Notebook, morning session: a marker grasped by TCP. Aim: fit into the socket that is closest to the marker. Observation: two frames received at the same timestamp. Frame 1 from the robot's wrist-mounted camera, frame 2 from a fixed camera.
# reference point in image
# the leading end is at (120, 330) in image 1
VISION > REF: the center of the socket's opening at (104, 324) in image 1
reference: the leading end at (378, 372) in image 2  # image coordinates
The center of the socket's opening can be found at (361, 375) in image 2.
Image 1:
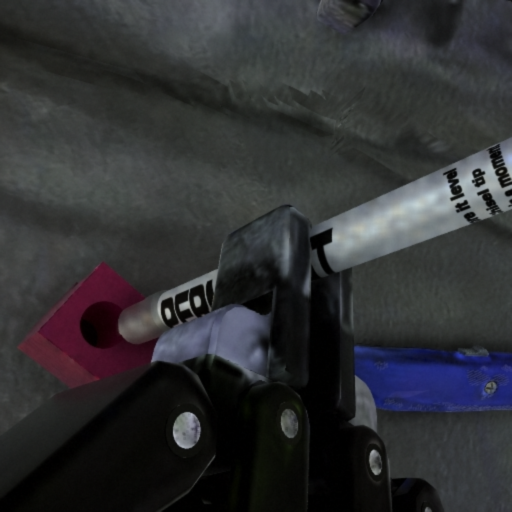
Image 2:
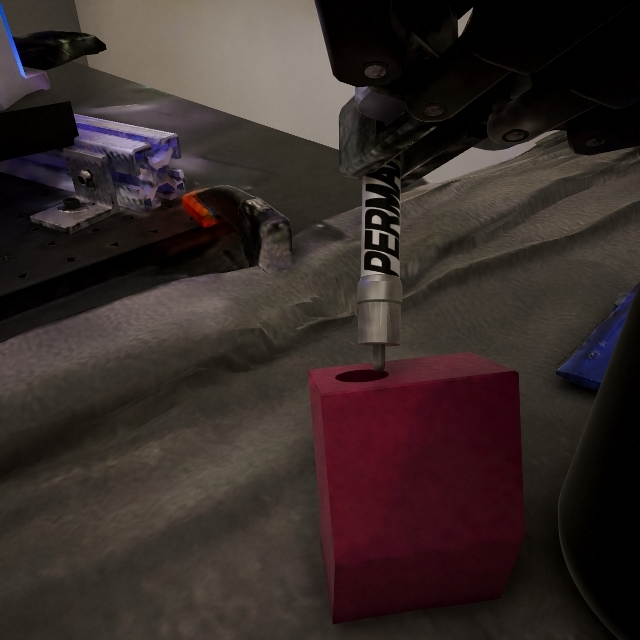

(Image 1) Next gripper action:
Tilt the marker's rear end 16° toward the viewer, pivoting on its leading end. Move the marker 3.8 mm toward the top of the picture and 3.8 mm toward the viewer. Then push it straight in.
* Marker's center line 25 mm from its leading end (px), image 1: (171, 310)
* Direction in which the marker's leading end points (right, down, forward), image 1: [-0.73, 0.32, 0.60]
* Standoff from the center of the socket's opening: 0.0 mm
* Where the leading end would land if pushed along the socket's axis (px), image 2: (378, 372)
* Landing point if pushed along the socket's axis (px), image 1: (120, 330)
